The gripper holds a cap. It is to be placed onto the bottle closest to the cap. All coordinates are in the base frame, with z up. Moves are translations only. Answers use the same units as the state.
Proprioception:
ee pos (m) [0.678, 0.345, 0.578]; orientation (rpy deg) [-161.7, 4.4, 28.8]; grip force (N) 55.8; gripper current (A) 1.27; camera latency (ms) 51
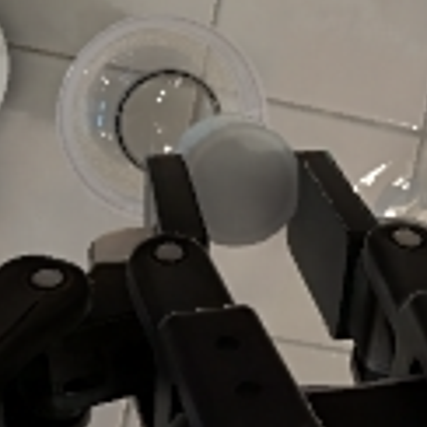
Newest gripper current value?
1.27 A

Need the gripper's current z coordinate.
0.578
